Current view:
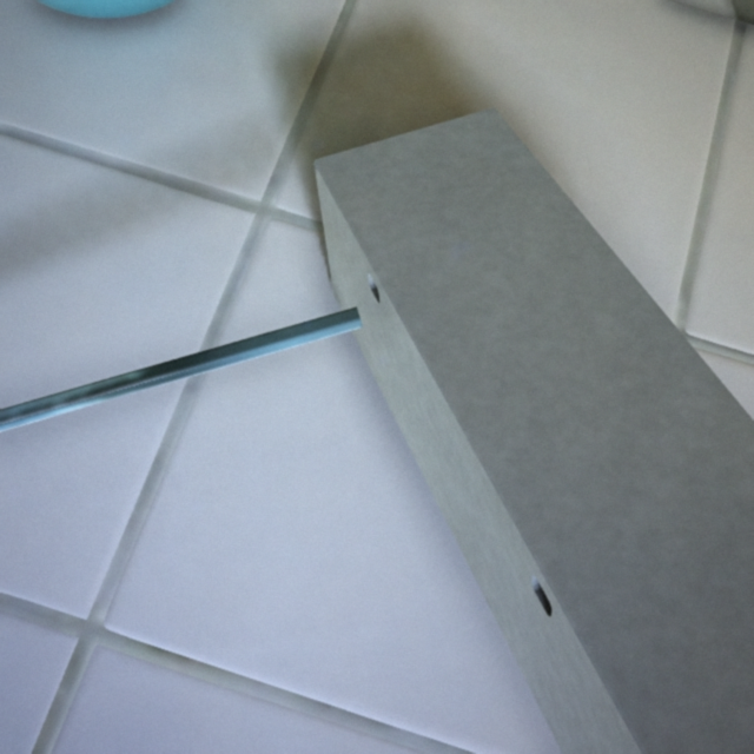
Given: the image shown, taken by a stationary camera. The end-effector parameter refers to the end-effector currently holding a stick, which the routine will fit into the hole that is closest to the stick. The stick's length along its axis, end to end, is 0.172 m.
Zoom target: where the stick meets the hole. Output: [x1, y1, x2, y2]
[180, 180, 420, 420]
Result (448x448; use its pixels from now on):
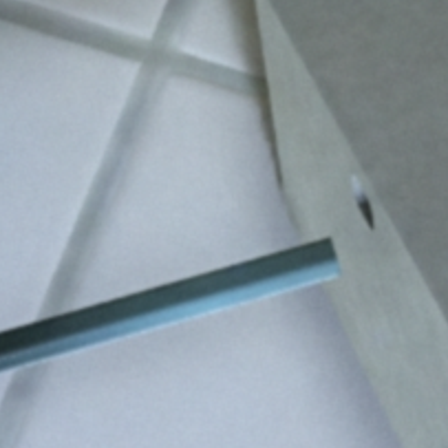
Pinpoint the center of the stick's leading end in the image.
(336, 256)
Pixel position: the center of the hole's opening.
(362, 202)
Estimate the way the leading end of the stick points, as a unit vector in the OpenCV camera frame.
[0.96, -0.28, 0.03]
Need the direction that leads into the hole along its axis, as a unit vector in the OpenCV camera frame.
[0.93, -0.32, 0.18]
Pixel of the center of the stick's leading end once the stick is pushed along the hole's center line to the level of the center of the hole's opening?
(378, 242)
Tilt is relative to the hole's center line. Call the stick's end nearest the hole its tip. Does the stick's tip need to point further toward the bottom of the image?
No
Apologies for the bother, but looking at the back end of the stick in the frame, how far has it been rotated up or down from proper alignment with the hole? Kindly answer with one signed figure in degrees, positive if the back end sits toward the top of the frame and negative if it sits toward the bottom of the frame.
+2°
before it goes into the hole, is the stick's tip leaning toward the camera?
yes
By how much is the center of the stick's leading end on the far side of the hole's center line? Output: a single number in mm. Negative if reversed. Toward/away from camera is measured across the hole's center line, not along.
-1.4
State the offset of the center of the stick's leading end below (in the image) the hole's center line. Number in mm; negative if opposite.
4.5
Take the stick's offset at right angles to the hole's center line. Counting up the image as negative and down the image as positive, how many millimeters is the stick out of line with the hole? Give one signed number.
+4.5 mm
